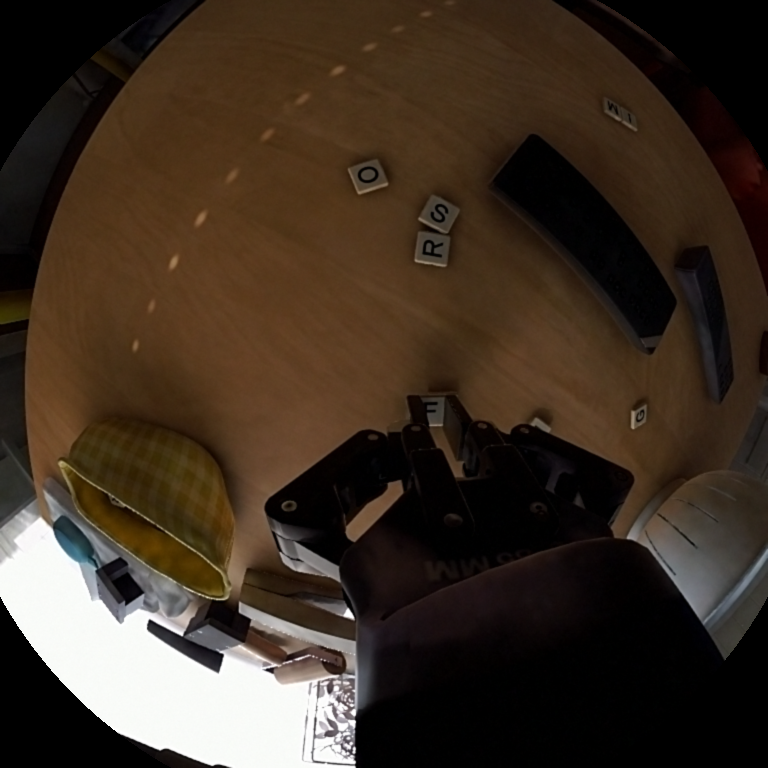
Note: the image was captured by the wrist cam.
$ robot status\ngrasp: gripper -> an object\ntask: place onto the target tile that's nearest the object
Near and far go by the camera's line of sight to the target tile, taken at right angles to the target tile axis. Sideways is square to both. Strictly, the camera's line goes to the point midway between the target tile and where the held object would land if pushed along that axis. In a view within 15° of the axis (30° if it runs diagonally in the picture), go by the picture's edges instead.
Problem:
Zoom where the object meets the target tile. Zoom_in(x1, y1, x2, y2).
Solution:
zoom_in(360, 360, 470, 470)
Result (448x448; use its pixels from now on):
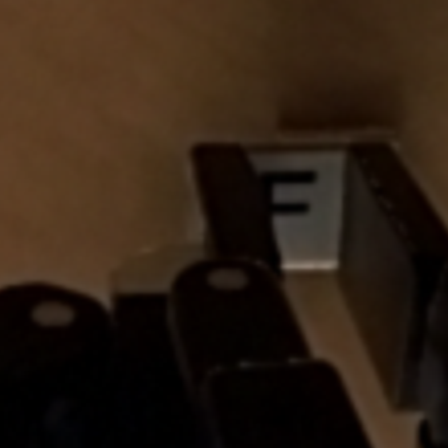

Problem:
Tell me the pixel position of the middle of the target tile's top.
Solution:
(337,195)

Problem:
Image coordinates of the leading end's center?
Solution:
(282,198)

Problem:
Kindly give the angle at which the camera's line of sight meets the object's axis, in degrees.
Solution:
24

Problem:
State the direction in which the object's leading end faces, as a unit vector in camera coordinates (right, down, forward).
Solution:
[-0.04, -0.28, 0.96]

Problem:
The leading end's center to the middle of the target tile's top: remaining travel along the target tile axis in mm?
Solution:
7 mm

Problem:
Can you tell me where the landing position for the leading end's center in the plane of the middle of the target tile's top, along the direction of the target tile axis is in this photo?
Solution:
(274,182)

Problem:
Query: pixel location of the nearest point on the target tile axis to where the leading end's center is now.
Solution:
(348,212)

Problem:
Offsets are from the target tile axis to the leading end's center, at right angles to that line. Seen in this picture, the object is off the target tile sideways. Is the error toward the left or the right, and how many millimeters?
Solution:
Toward the left, 7 mm

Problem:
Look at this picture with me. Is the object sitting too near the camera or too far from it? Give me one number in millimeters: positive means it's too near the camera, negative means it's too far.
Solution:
+7 mm

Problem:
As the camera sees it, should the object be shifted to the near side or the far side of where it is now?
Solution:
the far side

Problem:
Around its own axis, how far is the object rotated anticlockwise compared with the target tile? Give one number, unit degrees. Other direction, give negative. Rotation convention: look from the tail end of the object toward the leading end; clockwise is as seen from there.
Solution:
-1

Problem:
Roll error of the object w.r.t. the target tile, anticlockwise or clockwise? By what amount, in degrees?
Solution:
1 deg clockwise
